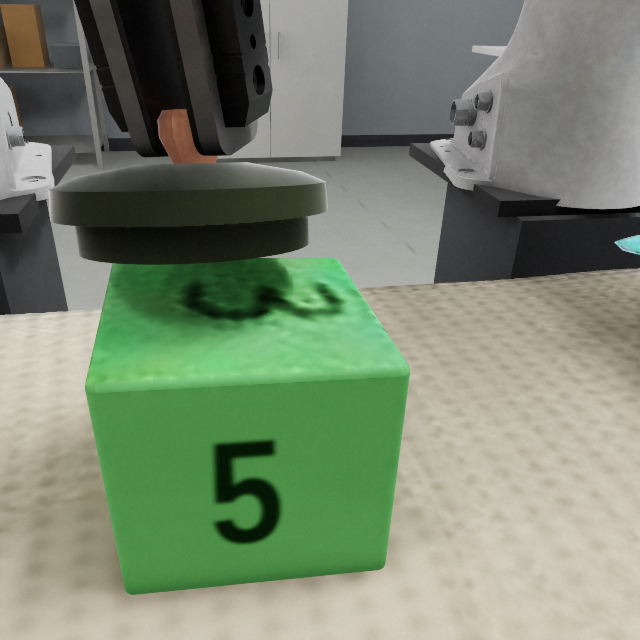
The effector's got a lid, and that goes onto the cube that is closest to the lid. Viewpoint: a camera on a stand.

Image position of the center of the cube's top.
[239, 302]

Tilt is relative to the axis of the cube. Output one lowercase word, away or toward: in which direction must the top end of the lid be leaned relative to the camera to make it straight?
toward

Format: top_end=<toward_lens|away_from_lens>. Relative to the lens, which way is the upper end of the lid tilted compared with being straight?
top_end=away_from_lens

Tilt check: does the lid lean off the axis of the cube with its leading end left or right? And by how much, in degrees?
right, 1°

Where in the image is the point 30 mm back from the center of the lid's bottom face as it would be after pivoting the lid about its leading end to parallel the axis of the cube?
[189, 121]

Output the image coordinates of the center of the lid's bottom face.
[198, 245]

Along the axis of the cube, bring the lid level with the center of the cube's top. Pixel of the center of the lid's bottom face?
[201, 288]

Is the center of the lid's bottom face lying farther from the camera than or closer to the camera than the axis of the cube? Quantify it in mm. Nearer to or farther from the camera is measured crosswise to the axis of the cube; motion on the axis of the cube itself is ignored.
farther, 9.3 mm

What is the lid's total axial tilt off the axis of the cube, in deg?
14°
